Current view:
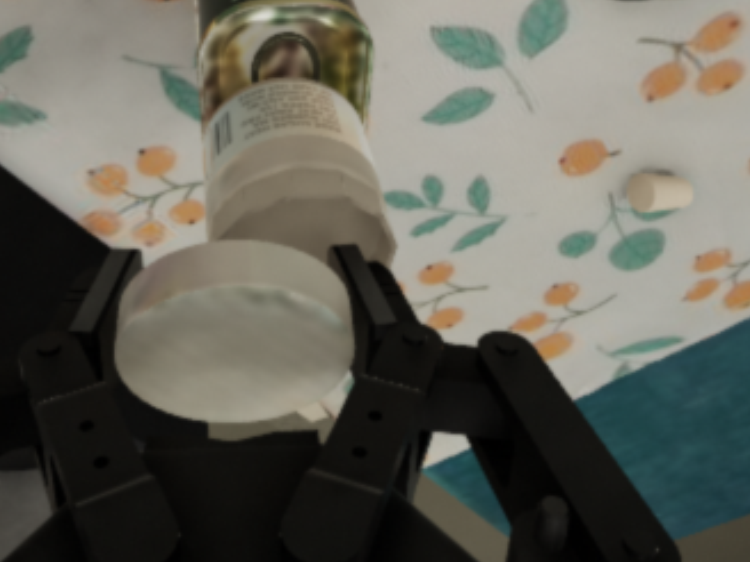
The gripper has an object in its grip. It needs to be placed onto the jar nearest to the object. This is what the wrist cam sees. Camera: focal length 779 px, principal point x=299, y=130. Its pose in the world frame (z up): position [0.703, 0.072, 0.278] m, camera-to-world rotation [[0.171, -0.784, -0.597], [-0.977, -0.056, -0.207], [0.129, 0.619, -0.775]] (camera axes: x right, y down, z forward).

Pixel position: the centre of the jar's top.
x=304, y=261
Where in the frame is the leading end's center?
x=235, y=315
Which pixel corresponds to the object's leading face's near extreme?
x=221, y=239
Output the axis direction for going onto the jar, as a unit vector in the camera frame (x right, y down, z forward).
[-0.13, -0.62, 0.77]
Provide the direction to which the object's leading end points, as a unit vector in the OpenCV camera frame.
[-0.06, -0.65, 0.76]
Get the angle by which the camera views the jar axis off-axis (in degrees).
49°
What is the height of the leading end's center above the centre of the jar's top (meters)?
0.015 m
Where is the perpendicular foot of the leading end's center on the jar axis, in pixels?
x=312, y=307
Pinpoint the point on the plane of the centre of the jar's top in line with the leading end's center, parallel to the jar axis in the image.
x=232, y=268
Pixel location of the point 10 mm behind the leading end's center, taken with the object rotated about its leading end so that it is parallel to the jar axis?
x=238, y=350
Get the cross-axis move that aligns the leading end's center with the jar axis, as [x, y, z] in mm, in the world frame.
[3.1, -18.2, 0.0]
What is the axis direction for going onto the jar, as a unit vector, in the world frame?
[0.00, 0.00, -1.00]
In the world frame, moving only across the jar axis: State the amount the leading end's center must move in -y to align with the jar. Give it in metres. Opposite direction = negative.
0.018
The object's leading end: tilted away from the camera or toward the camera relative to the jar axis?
Toward
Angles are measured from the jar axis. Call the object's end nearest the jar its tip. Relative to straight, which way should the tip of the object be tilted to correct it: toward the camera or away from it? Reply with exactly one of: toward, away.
away
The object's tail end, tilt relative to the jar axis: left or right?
Left
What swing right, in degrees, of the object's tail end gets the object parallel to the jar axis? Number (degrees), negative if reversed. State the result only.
4
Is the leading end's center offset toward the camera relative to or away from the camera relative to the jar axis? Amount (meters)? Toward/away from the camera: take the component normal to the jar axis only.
Toward, 0.001 m
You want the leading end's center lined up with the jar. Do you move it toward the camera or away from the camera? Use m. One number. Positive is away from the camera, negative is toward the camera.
0.001
